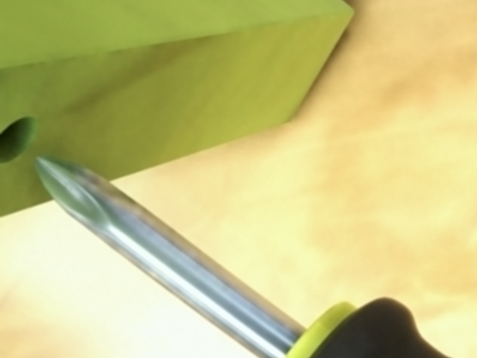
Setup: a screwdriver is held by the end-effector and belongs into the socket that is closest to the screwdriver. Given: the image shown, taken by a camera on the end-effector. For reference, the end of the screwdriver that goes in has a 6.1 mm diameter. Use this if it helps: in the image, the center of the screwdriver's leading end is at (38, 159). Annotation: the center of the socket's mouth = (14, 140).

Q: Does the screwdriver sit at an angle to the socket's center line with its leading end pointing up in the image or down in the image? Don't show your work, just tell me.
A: Down

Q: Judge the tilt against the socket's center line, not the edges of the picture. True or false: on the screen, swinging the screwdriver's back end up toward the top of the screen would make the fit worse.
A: True

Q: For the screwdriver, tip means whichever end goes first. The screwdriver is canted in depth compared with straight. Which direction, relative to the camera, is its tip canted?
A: Away from the camera
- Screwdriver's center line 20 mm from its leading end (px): (173, 261)
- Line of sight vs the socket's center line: 64°
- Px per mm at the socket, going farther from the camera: 4.2
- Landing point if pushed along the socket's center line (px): (15, 141)
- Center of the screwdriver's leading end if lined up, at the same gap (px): (37, 158)
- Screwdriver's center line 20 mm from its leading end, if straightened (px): (171, 268)
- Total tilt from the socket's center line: 4°
